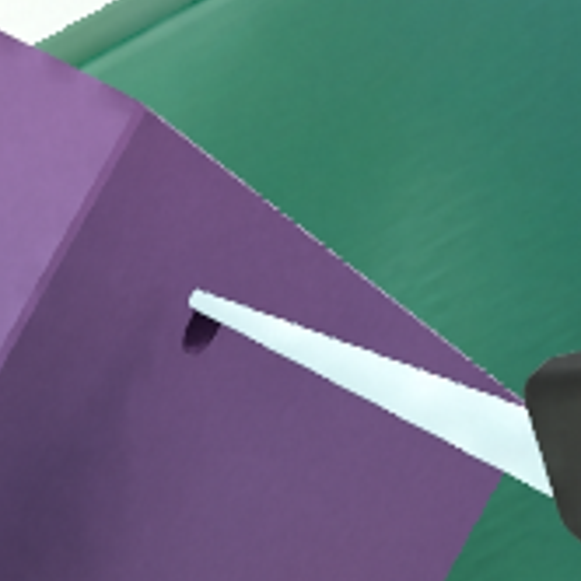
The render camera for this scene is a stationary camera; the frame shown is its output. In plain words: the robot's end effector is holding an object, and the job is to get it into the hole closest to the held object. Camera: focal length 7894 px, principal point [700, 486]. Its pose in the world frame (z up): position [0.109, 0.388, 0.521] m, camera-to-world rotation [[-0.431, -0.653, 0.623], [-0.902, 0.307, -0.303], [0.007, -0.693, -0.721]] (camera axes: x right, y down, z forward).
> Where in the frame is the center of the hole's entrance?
[203, 326]

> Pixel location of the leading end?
[194, 298]

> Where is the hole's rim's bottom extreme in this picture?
[187, 355]

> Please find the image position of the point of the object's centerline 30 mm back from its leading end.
[505, 435]

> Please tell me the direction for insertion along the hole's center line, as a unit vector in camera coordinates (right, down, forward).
[-0.82, -0.42, 0.40]

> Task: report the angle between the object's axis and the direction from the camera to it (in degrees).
60°

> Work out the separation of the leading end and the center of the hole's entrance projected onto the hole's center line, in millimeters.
3.0 mm

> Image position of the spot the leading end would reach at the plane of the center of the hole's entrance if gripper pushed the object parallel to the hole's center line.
[164, 282]

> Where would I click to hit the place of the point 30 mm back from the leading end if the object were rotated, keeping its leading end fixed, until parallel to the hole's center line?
[505, 459]

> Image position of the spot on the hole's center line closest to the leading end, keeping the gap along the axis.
[232, 341]

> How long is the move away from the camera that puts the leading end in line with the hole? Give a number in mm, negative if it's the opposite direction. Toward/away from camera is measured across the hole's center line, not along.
9.3

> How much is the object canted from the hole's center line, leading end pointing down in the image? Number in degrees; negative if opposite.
3

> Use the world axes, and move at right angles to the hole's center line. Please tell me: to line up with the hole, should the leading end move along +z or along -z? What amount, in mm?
-z, 8.4 mm

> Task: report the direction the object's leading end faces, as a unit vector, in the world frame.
[0.87, 0.49, -0.08]

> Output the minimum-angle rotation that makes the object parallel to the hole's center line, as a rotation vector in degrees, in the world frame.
[2, -4, 0]
